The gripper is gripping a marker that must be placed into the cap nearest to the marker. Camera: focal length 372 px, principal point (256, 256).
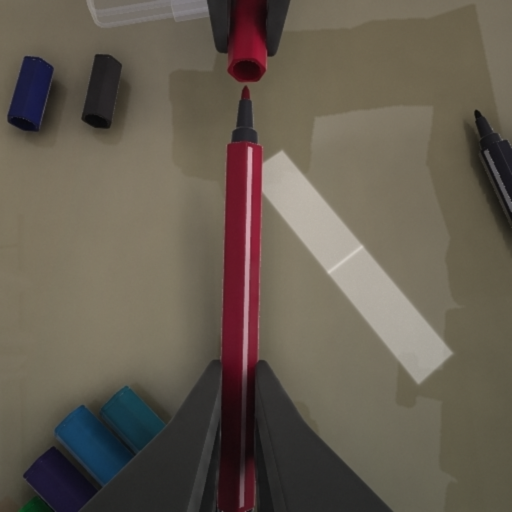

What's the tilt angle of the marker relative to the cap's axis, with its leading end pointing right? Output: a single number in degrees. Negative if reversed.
-1
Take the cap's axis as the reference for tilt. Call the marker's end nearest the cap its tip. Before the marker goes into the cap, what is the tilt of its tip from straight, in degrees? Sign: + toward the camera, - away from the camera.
+11°
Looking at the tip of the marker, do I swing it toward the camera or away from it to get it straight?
Away
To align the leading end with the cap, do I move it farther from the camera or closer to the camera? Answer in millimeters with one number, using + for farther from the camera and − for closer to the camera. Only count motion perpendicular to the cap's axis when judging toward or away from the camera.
3.9
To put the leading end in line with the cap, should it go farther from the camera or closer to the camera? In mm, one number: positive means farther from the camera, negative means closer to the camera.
3.9
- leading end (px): (245, 85)
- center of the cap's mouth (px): (246, 71)
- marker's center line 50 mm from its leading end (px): (241, 264)
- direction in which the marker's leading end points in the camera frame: [0.02, -1.00, 0.03]
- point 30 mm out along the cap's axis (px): (242, 165)
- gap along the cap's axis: 7.7 mm
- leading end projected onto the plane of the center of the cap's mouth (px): (246, 61)
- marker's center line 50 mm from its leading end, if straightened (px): (238, 260)
